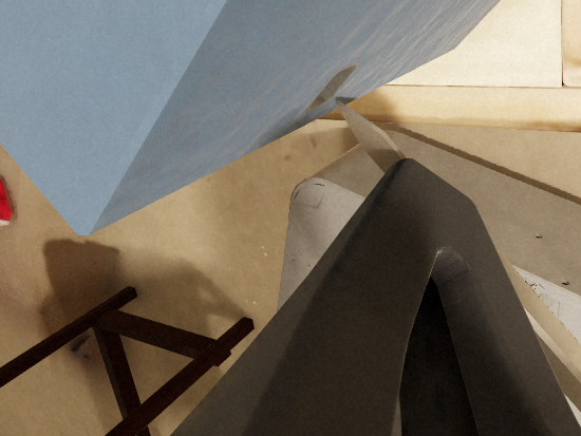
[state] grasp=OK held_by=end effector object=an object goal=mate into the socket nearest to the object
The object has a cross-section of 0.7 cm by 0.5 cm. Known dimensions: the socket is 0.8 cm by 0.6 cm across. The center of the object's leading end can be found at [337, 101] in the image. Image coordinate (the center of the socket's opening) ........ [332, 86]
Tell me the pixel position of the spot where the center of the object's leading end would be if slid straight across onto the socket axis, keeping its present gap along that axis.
[337, 92]
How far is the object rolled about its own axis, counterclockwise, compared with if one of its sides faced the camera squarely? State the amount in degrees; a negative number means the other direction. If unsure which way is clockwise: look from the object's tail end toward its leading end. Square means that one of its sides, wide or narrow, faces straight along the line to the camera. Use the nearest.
-36
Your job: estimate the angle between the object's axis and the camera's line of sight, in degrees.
88°
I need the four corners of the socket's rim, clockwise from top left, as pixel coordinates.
[336, 72], [359, 63], [329, 99], [306, 110]
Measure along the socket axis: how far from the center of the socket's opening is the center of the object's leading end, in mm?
1.0 mm
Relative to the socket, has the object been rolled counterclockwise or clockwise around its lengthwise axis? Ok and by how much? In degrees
counterclockwise, 20°
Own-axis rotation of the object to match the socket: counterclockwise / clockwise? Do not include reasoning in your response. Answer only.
clockwise
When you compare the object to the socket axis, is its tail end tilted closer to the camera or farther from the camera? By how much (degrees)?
farther, 10°
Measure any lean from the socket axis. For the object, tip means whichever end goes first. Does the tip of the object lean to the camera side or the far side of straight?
It leans to the camera side, by 10°.
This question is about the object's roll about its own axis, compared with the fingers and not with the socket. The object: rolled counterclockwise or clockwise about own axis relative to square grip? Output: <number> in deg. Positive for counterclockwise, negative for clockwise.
19
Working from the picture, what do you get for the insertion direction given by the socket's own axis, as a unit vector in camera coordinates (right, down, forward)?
[-0.67, -0.74, 0.07]
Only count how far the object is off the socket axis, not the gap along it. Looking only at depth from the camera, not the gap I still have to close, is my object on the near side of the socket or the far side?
It's on the far side.
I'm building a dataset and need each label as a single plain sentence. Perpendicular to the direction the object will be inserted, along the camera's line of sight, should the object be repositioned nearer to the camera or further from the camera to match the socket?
It should be repositioned nearer to the camera.
